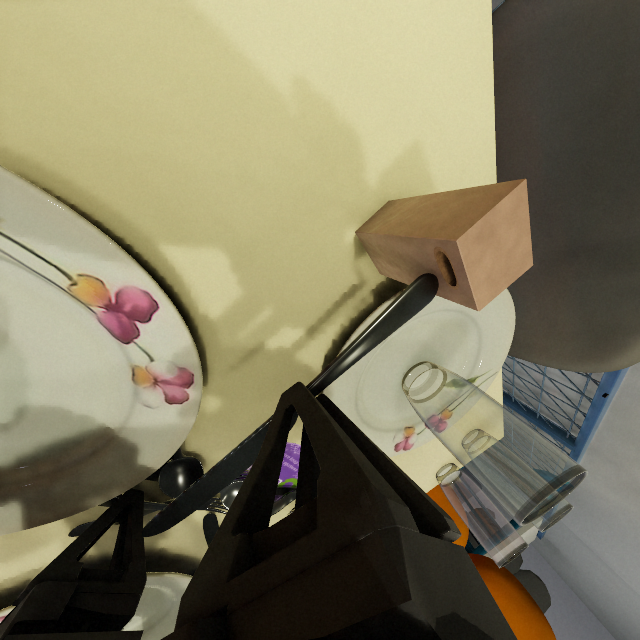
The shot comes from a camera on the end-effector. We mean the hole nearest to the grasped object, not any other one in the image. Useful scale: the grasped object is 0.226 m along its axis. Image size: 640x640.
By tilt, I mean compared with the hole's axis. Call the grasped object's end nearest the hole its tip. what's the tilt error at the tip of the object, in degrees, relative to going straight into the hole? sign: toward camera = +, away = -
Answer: -2.8°

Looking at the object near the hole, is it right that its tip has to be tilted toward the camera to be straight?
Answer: Yes
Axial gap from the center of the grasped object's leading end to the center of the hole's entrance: 0.4 mm
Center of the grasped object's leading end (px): x=437, y=278
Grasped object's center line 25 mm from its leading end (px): x=405, y=307

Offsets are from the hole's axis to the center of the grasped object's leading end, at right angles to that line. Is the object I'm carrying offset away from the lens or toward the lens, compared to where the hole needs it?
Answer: It's offset away from the lens.

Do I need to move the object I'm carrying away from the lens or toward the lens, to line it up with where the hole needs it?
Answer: I need to move it toward the lens.
